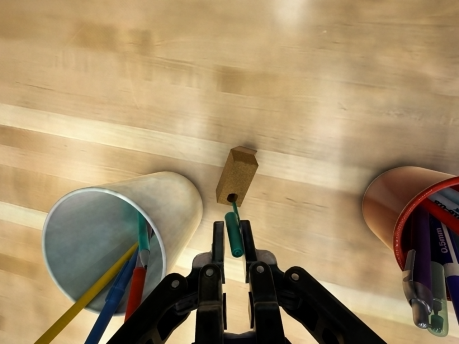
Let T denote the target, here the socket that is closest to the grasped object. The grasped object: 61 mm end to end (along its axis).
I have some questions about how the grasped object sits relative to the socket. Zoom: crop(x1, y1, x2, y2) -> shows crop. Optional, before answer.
crop(170, 170, 270, 270)
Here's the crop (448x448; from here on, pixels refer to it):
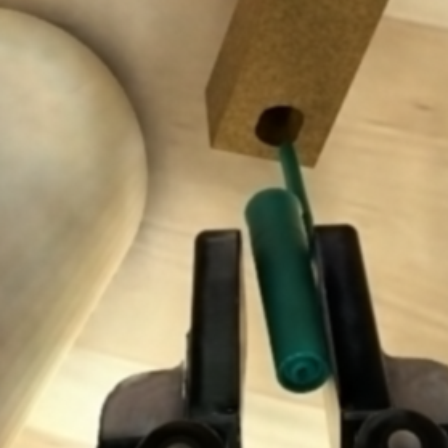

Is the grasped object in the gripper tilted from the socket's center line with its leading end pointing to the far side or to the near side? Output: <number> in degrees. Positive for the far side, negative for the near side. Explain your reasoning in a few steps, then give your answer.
Leading end at x=285, y=147
30 mm back along its center line: x=304, y=242
If it were straight, that would be at x=307, y=258
The difference has a component of 15.5 px to the near side
At about 4.37 px/mm, that's 15.5 / 4.37 = 3.5 mm
Its tail end leans asin(3.5 / 30) = 7° that way, so its leading end points to the far side
Answer: +7

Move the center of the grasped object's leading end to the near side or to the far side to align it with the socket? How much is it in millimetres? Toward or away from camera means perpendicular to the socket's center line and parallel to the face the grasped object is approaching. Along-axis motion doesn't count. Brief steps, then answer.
Leading end at x=285, y=147, socket at x=279, y=126
Gap along the axis ≈ 2.0 mm
Pushed straight in, it lands at x=284, y=140
Its miss has a component of 15.6 px to the far side
Scale that way ≈ 4.1 px/mm
Offset = 15.6 / 4.1 = 3.8 mm
Answer: near side, 3.8 mm

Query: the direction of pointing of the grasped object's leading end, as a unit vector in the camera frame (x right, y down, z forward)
[-0.09, -0.41, 0.91]
